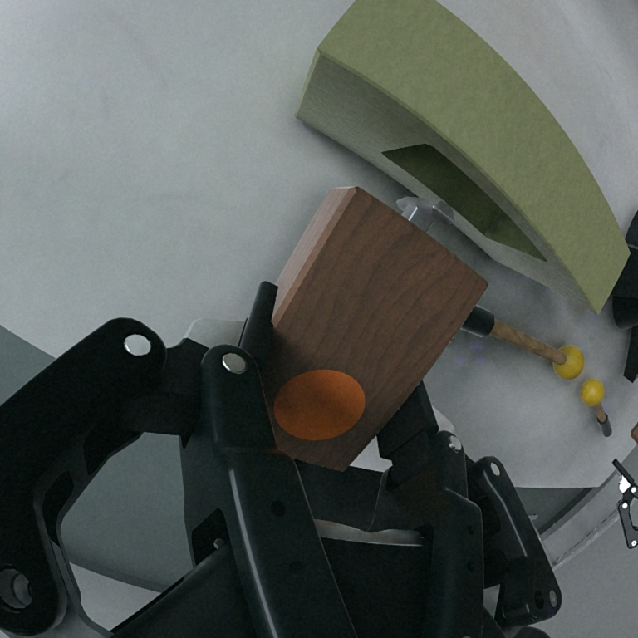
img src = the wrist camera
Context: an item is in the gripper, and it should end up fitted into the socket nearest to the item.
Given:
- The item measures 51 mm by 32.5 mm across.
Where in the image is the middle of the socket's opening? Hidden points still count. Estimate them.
(466, 202)
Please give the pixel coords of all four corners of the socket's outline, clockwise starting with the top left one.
(379, 152), (428, 142), (549, 263), (486, 237)
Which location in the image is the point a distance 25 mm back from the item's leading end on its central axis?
(386, 268)
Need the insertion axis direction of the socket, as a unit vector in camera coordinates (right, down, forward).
[0.50, -0.81, -0.31]
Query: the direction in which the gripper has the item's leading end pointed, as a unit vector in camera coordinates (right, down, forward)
[0.50, -0.82, -0.28]
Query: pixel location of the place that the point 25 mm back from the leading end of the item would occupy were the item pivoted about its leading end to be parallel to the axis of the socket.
(385, 268)
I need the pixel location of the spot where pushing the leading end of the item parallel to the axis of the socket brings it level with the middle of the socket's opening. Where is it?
(437, 186)
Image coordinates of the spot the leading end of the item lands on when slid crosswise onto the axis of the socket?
(457, 218)
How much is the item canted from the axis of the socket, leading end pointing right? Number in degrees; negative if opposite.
0
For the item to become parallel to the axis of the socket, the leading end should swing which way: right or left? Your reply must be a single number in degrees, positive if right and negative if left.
0
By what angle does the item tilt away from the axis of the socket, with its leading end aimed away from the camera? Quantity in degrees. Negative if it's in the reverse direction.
1
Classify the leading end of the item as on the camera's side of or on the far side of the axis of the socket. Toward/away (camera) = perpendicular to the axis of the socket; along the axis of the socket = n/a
far side
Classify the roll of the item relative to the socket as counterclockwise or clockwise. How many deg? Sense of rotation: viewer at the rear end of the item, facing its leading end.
counterclockwise, 2°
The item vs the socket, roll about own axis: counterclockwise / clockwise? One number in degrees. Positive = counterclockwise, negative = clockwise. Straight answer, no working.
2
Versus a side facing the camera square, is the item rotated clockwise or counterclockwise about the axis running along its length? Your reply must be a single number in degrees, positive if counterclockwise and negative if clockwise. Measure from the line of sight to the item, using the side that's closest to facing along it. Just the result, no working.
-24
